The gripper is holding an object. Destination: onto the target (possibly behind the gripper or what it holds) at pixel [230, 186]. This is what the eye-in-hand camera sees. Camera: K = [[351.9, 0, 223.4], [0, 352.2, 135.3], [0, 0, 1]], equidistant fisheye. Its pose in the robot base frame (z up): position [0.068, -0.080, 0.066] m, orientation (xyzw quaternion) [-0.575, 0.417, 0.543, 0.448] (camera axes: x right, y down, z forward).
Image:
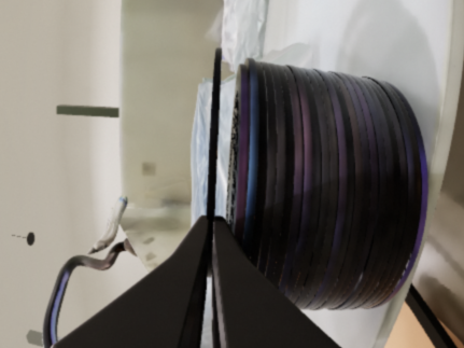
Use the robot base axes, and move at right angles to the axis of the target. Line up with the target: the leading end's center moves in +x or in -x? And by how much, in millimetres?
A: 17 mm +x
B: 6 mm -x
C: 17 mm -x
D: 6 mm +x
B
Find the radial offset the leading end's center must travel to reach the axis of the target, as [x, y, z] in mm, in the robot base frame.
[-5.6, -12.4, 0.0]
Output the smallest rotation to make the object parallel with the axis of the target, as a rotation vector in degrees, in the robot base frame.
[0, 1, 0]
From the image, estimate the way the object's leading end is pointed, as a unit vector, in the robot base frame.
[0.02, 0.01, -1.00]
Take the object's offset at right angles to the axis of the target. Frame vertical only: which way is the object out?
Toward the top
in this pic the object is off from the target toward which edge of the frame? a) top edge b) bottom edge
a
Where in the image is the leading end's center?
(216, 162)
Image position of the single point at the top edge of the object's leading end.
(221, 54)
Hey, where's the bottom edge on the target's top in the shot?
(223, 301)
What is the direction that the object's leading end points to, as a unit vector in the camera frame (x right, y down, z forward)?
[1.00, 0.04, 0.01]
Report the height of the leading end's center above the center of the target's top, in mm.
6
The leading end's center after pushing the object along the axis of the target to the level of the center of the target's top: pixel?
(231, 163)
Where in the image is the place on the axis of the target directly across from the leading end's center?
(215, 185)
